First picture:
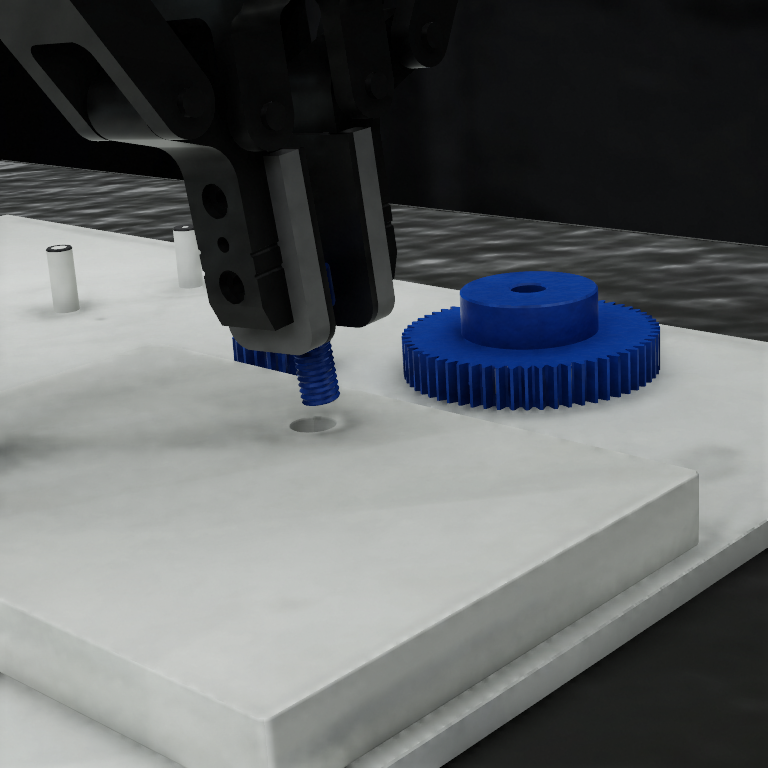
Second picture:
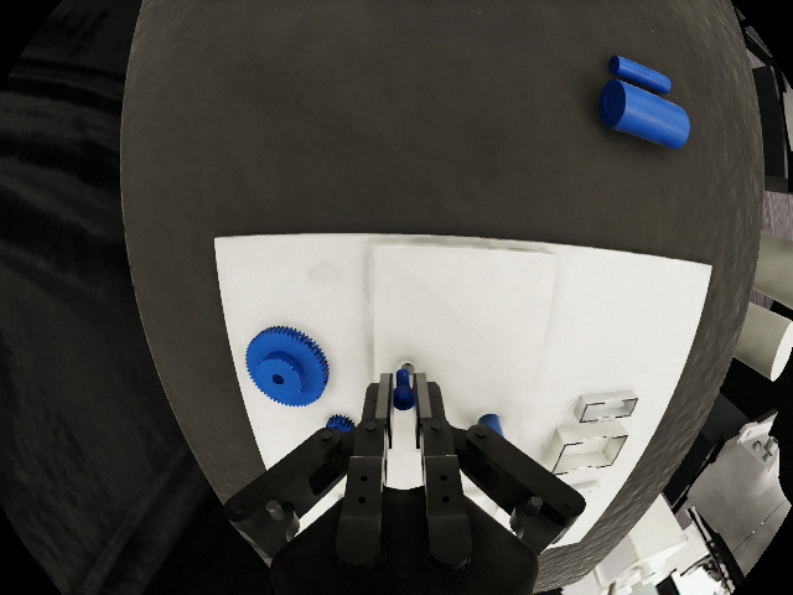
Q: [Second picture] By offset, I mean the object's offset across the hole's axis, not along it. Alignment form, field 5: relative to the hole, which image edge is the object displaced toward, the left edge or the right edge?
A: Left edge
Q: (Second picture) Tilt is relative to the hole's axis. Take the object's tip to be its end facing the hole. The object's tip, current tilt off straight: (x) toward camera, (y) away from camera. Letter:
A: x
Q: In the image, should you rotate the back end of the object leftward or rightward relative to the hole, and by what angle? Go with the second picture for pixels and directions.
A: Leftward, 5°
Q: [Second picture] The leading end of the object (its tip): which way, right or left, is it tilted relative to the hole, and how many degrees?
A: Left, 5°
